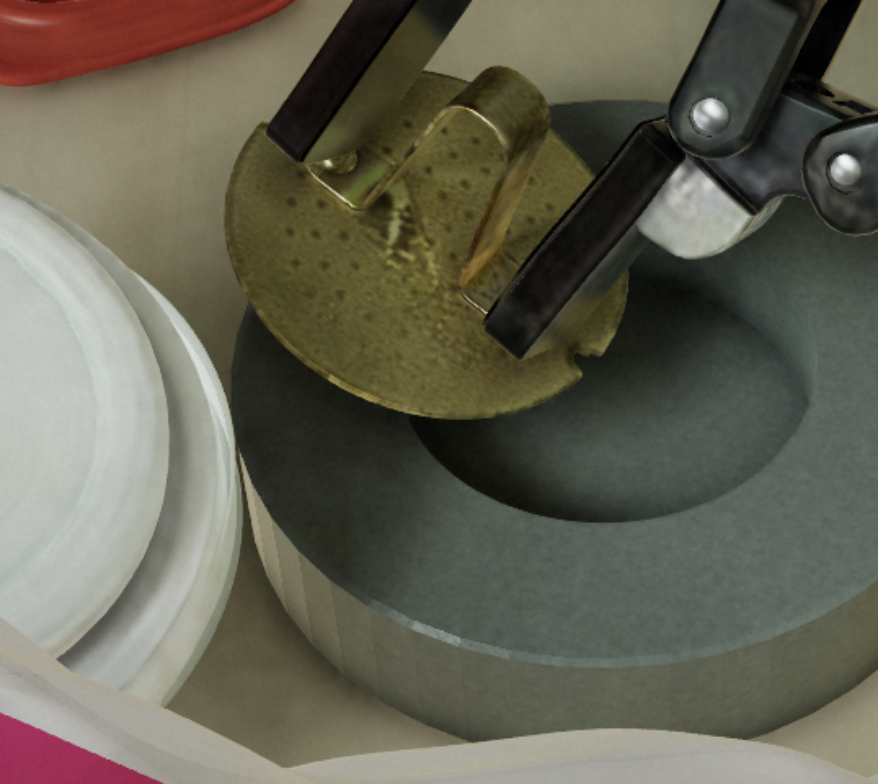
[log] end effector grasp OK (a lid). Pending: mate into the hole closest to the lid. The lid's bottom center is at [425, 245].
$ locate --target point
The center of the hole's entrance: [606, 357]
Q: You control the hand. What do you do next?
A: Tilt the lid's top 19 deg left and 9 deg away from the camera, pivoting on its bottom. Move the lid 24.5 mm right and 9.0 mm toward the camera. Then guide it straight in.

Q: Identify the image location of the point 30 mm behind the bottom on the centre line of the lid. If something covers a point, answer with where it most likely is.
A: [484, 117]

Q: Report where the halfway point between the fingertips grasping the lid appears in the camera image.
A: [412, 245]

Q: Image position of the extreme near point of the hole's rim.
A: [621, 522]

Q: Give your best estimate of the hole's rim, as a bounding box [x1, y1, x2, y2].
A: [398, 206, 816, 522]

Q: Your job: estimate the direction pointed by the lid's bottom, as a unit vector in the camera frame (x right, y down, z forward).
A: [-0.28, 0.52, 0.80]

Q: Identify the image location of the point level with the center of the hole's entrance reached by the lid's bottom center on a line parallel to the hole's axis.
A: [433, 321]

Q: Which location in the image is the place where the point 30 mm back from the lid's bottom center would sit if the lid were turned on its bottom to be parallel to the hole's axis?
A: [410, 88]
